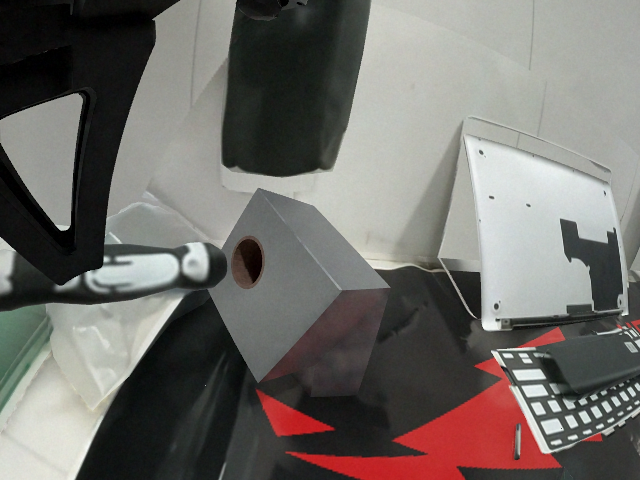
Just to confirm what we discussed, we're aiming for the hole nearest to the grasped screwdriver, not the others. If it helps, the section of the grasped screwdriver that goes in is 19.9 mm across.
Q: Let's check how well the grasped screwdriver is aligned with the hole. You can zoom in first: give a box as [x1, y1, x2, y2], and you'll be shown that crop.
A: [20, 110, 330, 420]
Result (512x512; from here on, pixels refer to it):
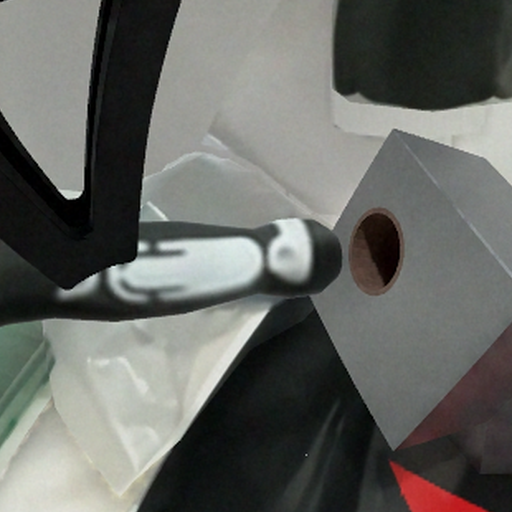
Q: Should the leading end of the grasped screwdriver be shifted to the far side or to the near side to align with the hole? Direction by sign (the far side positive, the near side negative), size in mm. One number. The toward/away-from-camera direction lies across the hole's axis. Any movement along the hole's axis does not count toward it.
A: -1.0
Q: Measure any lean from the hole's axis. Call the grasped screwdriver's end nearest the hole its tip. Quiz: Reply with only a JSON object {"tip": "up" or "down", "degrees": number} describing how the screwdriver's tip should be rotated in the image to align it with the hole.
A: {"tip": "down", "degrees": 8.0}
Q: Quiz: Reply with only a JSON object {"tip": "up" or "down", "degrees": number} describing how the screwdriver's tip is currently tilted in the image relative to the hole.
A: {"tip": "up", "degrees": 8.0}
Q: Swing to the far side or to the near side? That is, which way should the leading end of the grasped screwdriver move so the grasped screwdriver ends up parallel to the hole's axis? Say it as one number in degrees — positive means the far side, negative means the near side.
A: 2.3
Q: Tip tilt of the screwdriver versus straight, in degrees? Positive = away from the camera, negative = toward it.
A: -2.3°
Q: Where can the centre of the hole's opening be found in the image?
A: [374, 251]
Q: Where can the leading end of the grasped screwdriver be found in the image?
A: [328, 255]
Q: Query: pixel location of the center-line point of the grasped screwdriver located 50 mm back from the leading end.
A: [143, 269]
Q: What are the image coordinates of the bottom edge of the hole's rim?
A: [371, 290]
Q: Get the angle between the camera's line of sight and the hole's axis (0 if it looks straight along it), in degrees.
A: 51.1°
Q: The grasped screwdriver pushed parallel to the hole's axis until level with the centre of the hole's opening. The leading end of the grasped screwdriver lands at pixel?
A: [371, 258]
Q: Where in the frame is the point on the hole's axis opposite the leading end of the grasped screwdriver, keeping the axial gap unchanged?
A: [331, 247]
